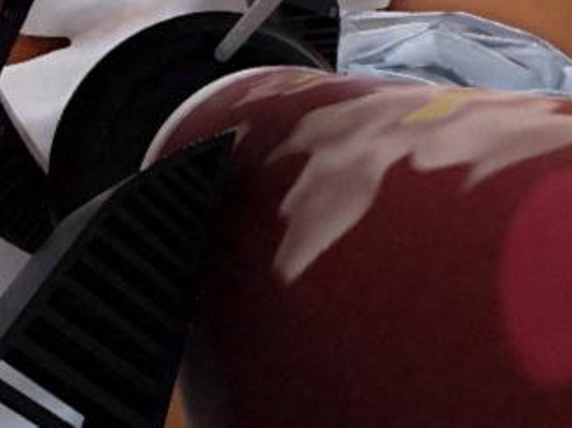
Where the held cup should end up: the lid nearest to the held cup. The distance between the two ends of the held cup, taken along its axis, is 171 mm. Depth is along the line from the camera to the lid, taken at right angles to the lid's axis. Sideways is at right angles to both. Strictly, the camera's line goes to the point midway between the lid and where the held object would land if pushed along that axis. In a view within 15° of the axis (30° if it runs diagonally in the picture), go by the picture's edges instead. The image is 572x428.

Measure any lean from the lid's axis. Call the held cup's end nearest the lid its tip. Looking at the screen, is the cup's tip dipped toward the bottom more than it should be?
No
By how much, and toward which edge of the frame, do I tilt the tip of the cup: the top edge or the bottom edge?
4.3° toward the bottom edge
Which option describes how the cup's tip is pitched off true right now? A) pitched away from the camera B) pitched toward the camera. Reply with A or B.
B
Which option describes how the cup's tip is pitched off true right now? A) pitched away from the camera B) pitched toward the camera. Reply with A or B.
B
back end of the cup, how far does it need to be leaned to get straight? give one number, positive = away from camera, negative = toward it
-5.0°
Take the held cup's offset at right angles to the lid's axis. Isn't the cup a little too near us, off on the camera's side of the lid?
No
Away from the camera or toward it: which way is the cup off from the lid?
away
